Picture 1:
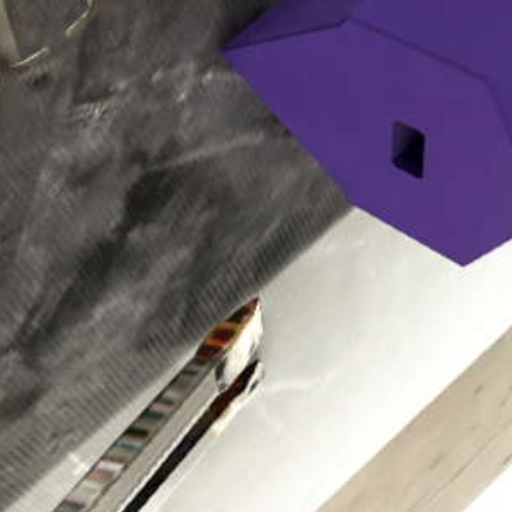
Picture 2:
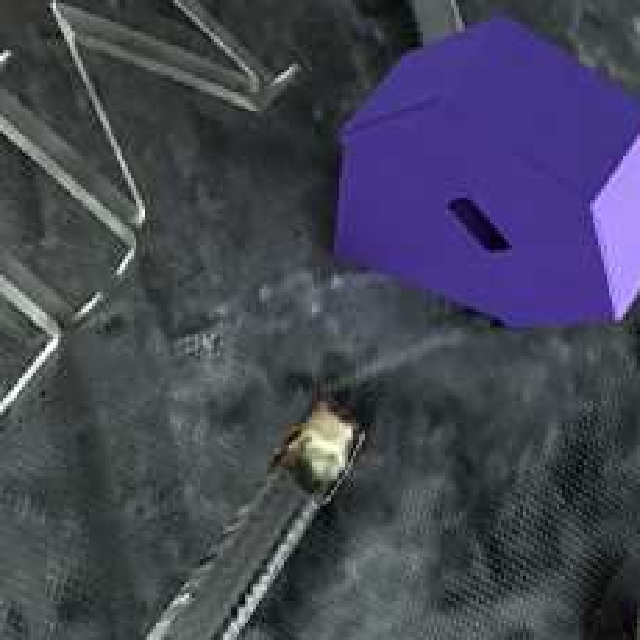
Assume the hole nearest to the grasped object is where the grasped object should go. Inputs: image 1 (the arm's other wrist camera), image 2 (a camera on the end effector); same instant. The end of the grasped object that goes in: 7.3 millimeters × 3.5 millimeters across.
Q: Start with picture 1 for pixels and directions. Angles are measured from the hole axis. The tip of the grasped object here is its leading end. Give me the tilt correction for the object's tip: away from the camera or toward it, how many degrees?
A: Toward the camera, 6°
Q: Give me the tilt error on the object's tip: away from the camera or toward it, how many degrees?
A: Away from the camera, 6°
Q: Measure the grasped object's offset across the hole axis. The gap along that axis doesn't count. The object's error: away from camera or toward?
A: Toward the camera.
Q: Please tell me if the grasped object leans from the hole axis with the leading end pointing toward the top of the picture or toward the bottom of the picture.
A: Up
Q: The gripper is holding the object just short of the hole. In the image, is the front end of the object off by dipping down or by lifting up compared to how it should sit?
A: up
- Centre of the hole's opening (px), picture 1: (407, 149)
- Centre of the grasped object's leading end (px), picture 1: (260, 313)
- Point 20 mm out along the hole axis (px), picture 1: (303, 242)
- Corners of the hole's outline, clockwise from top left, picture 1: (392, 118), (425, 134), (422, 181), (391, 164)
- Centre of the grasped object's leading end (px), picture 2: (345, 413)
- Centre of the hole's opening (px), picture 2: (478, 225)
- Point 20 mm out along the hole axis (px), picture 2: (392, 342)
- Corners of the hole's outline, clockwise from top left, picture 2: (443, 202), (468, 196), (513, 249), (487, 253)
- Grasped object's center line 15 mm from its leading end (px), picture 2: (276, 515)
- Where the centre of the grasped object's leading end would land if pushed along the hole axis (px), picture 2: (493, 212)
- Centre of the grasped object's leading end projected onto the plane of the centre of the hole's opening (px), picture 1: (435, 156)
